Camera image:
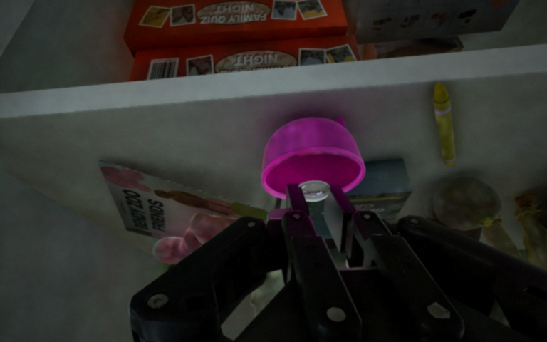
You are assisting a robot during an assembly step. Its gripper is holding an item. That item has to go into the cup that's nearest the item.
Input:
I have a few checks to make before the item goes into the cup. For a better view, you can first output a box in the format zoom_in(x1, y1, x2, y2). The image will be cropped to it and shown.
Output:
zoom_in(230, 90, 420, 280)
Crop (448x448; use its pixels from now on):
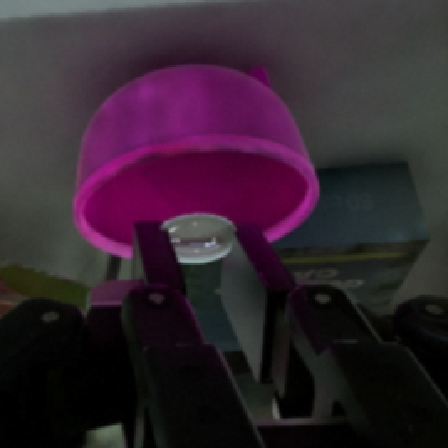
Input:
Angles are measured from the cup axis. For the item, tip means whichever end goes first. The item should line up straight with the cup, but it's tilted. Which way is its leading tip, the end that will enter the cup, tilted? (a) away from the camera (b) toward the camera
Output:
b
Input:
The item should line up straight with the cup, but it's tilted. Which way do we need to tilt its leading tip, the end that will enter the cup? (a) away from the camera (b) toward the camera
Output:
a
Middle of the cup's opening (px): (195, 212)
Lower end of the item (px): (194, 226)
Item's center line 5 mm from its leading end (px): (196, 245)
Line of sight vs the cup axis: 63 deg
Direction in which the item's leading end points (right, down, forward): [-0.02, -0.90, 0.44]
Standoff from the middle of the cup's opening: 3.3 mm
